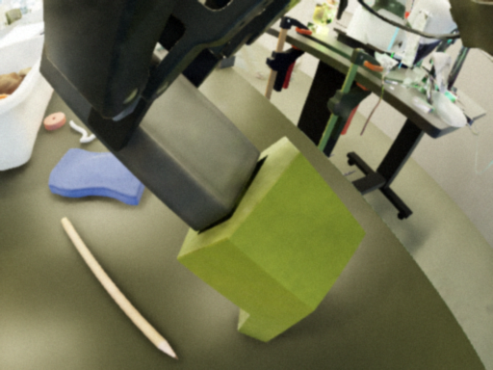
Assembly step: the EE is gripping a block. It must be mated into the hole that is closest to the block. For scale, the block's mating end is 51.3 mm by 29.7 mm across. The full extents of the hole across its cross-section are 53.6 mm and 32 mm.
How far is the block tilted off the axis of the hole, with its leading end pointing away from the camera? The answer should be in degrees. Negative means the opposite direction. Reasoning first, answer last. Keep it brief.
If it were straight, the block would be seen about 78° from end-on
It's seen about 77° from end-on
Its tail end leans 78 - 77 = 1° nearer to the camera, so its leading end points further from the camera
Answer: 1
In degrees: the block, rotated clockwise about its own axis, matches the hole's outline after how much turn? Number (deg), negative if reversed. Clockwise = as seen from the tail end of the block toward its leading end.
3
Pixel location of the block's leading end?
(231,192)
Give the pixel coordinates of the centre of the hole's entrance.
(234,193)
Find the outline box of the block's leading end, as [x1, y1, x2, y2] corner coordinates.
[196, 154, 263, 234]
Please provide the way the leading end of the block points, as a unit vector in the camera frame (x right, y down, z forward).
[0.69, 0.68, 0.25]
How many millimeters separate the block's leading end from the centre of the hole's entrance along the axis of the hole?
2.0 mm
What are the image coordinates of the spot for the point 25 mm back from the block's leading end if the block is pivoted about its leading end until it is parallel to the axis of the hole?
(197,158)
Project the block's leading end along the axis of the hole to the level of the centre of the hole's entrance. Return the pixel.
(234,194)
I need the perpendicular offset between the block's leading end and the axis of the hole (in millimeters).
3.3
